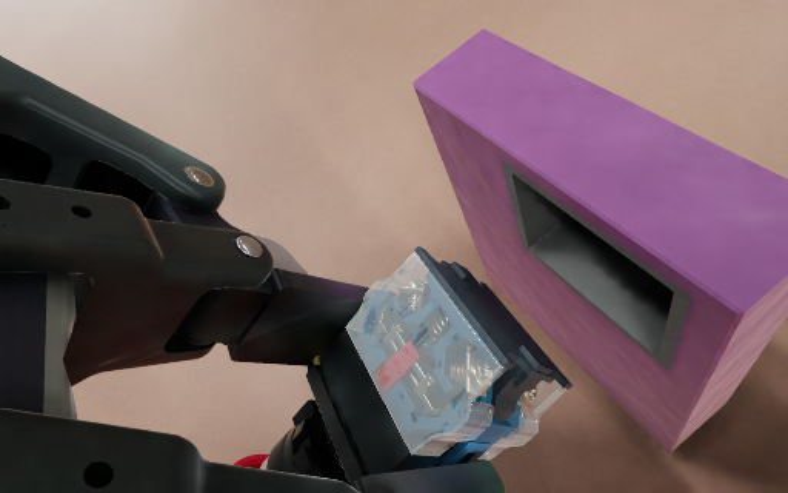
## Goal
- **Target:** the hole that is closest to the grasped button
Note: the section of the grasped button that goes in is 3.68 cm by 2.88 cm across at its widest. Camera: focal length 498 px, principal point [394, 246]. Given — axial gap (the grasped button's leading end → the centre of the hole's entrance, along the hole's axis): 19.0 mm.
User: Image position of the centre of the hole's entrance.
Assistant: [584, 265]
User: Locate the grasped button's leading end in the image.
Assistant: [499, 311]
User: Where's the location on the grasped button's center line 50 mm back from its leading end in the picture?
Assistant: [348, 462]
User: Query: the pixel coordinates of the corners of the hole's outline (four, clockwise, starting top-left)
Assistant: [511, 172], [674, 291], [657, 357], [528, 248]
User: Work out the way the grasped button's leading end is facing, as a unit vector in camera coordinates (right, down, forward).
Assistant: [0.65, -0.73, -0.23]
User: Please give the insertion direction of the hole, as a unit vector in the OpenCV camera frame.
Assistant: [0.78, -0.62, 0.08]
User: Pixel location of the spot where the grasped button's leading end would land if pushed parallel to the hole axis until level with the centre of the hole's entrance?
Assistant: [568, 254]
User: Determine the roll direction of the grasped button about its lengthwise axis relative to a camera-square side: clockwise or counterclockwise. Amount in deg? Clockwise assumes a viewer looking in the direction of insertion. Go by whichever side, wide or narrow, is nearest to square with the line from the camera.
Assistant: Counterclockwise, 30°
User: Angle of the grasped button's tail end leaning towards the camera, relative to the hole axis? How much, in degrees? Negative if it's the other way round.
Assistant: -20
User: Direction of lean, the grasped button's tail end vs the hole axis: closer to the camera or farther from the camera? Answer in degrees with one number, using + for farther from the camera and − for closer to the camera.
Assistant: 20
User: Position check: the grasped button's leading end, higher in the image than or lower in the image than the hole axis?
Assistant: Higher
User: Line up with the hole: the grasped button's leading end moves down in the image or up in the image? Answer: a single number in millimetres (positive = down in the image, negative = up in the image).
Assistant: 4
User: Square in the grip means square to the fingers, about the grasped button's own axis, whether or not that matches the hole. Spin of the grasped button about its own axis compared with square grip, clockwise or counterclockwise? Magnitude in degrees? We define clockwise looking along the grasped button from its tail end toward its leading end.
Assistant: Counterclockwise, 3°
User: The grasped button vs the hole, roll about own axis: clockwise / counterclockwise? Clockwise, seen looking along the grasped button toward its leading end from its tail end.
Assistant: Counterclockwise
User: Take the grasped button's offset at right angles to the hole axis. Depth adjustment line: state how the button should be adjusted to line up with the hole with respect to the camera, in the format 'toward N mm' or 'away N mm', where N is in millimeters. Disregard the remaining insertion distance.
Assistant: toward 2 mm
